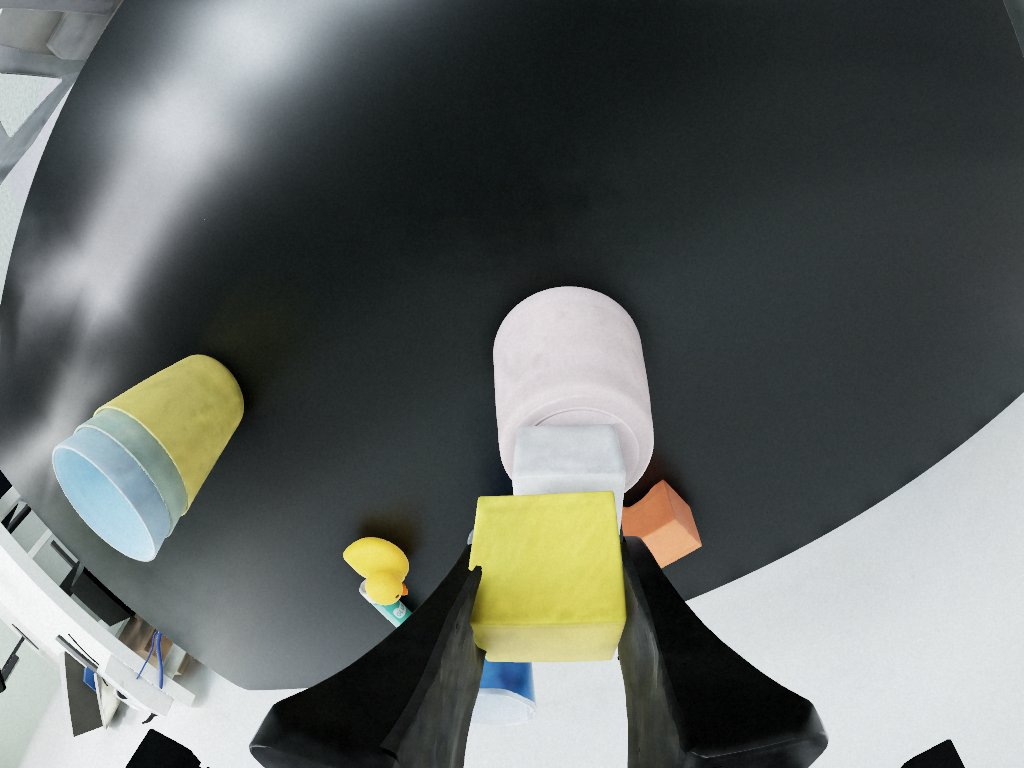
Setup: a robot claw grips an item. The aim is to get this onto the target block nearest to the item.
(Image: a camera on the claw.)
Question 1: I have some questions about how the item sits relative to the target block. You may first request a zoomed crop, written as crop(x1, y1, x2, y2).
crop(370, 370, 760, 760)
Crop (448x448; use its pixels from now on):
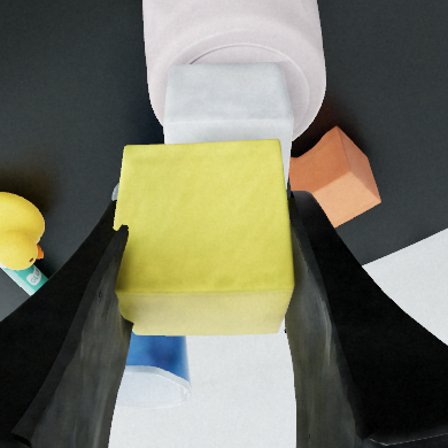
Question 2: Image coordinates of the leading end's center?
(205, 181)
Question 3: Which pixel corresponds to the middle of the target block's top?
(228, 166)
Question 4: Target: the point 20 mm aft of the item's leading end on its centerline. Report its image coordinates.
(204, 257)
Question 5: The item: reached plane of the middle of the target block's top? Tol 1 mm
No
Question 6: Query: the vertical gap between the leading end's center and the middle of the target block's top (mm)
13
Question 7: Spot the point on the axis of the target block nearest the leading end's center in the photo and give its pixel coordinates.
(230, 202)
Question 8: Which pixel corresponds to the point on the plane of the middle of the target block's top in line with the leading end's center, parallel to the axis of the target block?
(205, 145)
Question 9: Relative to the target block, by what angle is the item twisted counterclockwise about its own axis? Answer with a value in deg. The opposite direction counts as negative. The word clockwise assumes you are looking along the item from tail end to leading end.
1.4
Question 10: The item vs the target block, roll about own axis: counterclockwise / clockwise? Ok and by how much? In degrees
1.4° counterclockwise
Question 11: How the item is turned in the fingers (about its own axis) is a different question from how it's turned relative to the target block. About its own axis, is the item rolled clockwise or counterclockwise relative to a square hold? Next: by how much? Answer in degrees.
1.2° counterclockwise
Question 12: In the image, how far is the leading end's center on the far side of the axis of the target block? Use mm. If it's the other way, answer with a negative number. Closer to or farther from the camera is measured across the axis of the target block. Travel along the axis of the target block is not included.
-8
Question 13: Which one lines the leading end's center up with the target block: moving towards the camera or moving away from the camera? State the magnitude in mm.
8 mm away
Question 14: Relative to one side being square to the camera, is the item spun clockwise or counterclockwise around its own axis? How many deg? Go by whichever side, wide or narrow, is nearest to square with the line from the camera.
3.1° counterclockwise
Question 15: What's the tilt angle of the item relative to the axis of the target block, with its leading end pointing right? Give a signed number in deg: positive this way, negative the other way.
0.6
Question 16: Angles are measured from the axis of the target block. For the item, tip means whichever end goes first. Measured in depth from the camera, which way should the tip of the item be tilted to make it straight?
Away from the camera
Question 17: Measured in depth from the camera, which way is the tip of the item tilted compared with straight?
Toward the camera
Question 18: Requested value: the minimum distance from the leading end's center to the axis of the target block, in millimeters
10
